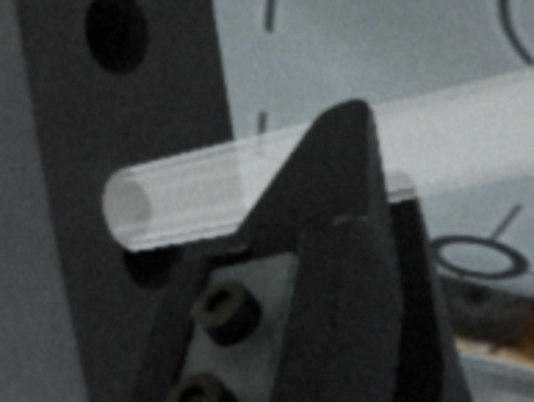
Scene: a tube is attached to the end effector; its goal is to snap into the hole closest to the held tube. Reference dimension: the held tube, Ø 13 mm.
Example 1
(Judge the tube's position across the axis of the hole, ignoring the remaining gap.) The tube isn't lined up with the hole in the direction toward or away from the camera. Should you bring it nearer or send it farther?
Farther

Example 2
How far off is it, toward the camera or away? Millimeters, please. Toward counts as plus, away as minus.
+7.0 mm

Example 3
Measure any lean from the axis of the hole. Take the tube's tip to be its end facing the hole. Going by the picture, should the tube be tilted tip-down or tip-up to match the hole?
tip-up

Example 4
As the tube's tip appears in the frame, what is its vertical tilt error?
Tip tilted down

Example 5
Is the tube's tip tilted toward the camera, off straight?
Yes.

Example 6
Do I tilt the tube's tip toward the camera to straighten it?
No.

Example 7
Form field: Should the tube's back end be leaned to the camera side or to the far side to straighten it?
The back end should be leaned 6° to the camera side.

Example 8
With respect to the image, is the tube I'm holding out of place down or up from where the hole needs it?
up

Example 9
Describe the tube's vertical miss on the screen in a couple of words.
Too far up
